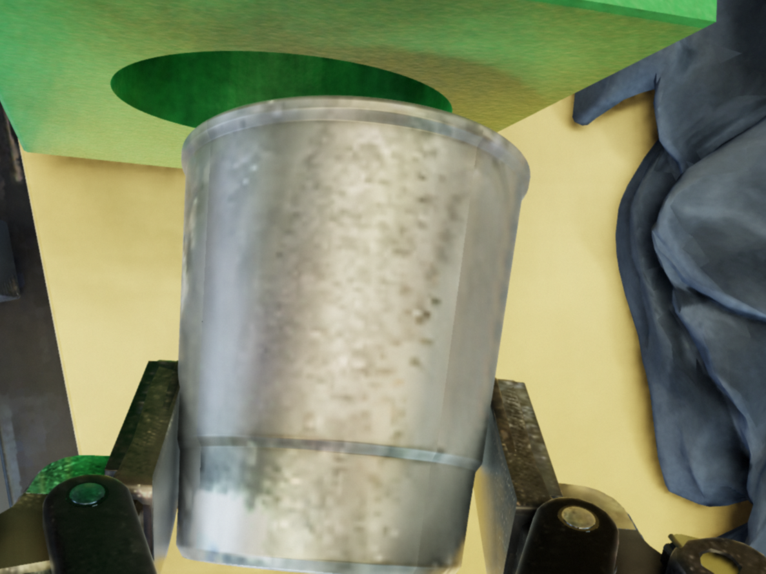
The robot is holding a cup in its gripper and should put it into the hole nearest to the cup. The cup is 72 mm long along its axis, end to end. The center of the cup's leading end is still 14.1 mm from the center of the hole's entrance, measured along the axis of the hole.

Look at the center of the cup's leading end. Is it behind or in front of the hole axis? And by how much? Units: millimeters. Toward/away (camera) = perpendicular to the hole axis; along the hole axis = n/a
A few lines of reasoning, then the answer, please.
Leading end at (355, 171), hole at (283, 104)
Gap along the axis ≈ 14.1 mm
Pushed straight in, it lands at (359, 97)
Its miss has a component of 13.0 px toward the viewer
Scale that way ≈ 1.28 px/mm
Offset = 13.0 / 1.28 = 10.2 mm
Final answer: 10.2 mm in front
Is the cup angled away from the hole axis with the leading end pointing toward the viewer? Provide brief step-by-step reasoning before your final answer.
If it were straight, the cup would be seen about 80° from end-on
It's seen about 69° from end-on
Its back end leans 80 - 69 = 11° toward the viewer, so its leading end points away from the viewer
Final answer: No
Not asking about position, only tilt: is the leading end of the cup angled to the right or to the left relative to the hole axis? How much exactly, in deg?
1° right
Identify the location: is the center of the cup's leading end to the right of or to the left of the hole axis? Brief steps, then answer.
Leading end at (355, 171), hole at (283, 104)
Gap along the axis ≈ 14.1 mm
Pushed straight in, it lands at (359, 97)
Its miss has a component of 76.0 px to the right
Scale that way ≈ 5.15 px/mm
Offset = 76.0 / 5.15 = 14.8 mm
Final answer: Right
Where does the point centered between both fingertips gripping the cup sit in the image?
(332, 403)
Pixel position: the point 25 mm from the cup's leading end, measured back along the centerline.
(344, 300)
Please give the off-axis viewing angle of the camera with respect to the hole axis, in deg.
76
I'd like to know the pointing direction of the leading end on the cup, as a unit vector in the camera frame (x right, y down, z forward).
[0.07, -0.96, 0.26]
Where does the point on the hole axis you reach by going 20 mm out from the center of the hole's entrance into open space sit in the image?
(275, 204)
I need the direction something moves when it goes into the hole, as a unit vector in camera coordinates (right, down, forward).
[0.06, -0.99, 0.08]
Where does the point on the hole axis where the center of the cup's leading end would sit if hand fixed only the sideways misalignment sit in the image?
(278, 174)
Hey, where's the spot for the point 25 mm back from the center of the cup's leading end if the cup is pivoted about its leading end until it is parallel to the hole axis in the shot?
(346, 303)
